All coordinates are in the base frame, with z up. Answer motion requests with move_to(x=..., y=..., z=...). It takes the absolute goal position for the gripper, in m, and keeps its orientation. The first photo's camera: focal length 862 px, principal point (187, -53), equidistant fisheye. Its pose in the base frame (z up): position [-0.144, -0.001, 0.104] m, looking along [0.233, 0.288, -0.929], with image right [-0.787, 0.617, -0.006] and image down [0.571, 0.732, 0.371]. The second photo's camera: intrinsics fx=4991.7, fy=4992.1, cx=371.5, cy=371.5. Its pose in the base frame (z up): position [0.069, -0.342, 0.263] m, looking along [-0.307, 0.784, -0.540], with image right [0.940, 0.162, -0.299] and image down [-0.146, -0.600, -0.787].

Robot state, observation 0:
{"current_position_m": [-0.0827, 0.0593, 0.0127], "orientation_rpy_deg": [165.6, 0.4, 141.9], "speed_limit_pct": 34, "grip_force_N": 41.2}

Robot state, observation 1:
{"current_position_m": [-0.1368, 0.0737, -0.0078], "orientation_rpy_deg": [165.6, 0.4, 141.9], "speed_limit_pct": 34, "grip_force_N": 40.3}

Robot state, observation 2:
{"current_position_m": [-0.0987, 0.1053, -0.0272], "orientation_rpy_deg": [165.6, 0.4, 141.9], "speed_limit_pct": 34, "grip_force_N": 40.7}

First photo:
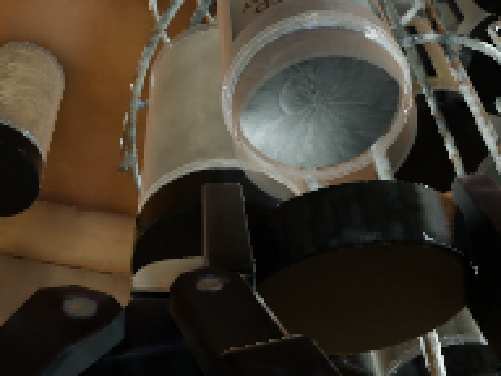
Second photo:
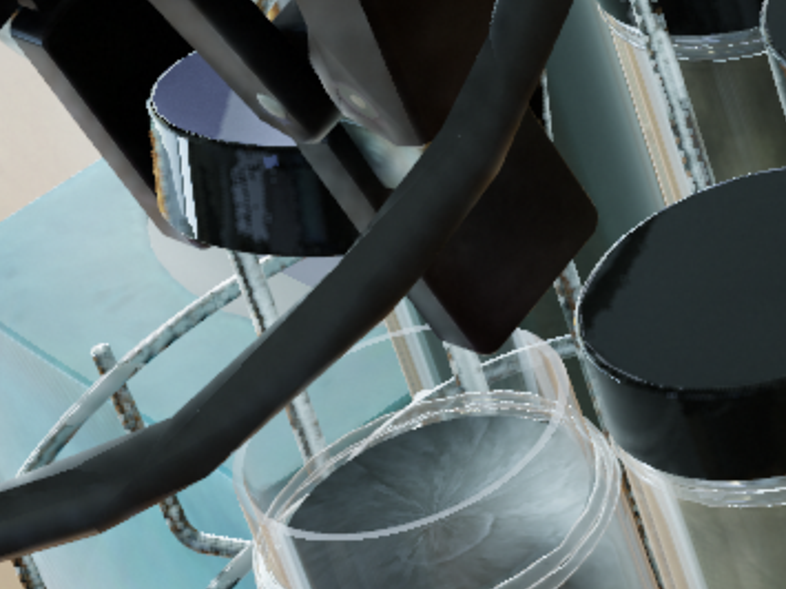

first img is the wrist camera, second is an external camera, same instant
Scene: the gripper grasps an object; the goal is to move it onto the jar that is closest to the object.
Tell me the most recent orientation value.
[165.6, 0.4, 141.9]
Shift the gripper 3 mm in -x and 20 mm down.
move_to(x=-0.1017, y=0.1053, z=-0.0472)
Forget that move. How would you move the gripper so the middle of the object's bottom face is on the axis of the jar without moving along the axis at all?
move_to(x=-0.1017, y=0.0987, z=-0.0272)
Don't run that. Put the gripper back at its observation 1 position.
move_to(x=-0.1368, y=0.0737, z=-0.0078)
